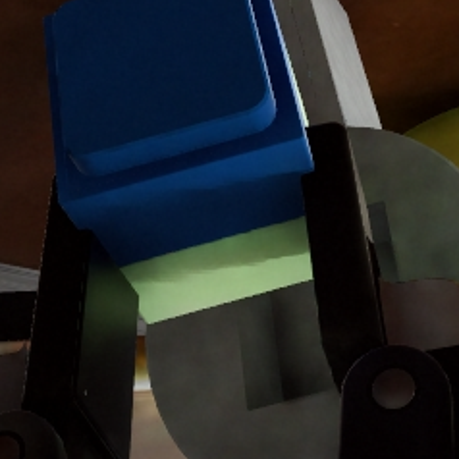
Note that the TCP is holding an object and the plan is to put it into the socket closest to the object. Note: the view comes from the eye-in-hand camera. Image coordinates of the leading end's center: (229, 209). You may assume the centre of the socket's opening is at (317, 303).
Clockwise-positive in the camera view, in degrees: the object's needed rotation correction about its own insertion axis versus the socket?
5°

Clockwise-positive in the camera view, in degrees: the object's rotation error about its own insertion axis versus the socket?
-5°

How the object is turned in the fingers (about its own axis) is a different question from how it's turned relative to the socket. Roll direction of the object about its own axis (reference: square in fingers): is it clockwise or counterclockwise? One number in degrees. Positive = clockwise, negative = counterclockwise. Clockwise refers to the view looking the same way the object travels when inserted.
-6

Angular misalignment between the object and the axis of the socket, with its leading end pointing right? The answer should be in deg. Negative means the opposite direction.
-12

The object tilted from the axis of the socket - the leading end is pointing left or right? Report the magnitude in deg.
Left, 12°

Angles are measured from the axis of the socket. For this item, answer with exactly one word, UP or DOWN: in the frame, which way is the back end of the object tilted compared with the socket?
UP

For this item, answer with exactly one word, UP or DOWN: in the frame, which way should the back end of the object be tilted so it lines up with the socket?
DOWN

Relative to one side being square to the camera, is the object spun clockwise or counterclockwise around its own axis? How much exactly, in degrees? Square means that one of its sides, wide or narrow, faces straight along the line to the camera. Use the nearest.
Clockwise, 12°

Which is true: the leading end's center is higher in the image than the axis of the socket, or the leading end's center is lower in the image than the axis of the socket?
Higher

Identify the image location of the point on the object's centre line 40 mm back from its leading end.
(161, 65)

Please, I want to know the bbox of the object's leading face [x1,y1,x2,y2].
[123, 106, 346, 325]

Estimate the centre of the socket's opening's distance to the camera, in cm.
20.1 cm

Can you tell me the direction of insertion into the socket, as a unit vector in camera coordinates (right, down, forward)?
[0.37, 0.45, 0.81]

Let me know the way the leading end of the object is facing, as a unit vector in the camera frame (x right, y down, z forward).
[0.16, 0.57, 0.81]

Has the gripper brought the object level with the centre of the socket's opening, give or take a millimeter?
No

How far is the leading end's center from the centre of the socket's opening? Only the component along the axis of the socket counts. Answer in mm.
34 mm

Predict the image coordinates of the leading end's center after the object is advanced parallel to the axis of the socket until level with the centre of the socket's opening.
(308, 275)
